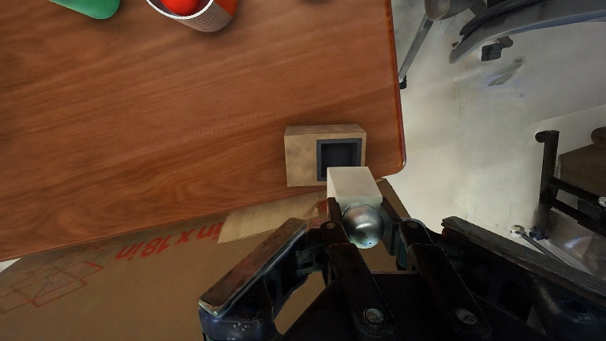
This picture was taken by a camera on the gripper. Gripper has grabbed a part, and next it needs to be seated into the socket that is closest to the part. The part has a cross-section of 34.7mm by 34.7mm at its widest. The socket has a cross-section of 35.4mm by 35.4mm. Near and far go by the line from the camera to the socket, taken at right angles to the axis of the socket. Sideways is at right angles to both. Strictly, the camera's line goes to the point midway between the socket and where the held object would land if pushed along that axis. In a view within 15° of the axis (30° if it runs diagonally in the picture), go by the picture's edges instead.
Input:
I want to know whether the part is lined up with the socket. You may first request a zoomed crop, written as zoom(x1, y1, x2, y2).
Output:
zoom(260, 120, 430, 290)
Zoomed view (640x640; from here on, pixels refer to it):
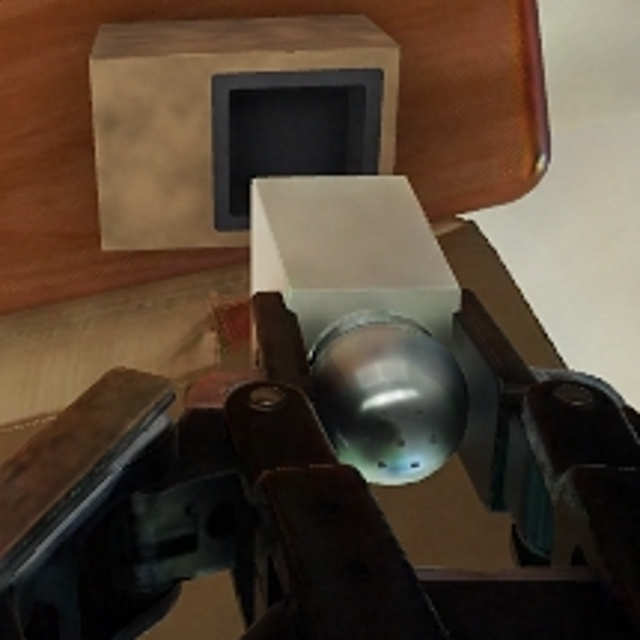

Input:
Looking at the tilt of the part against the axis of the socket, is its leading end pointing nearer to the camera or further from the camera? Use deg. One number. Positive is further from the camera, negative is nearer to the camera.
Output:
4

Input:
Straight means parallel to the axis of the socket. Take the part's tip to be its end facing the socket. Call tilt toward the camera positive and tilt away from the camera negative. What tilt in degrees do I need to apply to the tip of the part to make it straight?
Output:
+4°

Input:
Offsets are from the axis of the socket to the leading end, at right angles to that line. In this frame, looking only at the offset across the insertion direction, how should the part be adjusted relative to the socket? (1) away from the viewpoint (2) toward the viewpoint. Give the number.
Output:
2

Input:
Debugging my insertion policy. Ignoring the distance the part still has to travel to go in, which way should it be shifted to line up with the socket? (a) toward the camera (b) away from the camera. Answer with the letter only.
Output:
a

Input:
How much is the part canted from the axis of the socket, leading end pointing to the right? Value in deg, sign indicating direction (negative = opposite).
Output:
1

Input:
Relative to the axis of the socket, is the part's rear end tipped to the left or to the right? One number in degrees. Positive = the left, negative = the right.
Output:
1
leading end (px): [326, 247]
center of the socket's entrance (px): [296, 152]
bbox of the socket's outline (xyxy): [228, 84, 366, 216]
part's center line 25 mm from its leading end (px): [343, 291]
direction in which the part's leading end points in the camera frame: [0.04, -0.30, 0.95]
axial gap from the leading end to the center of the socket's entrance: 35 mm
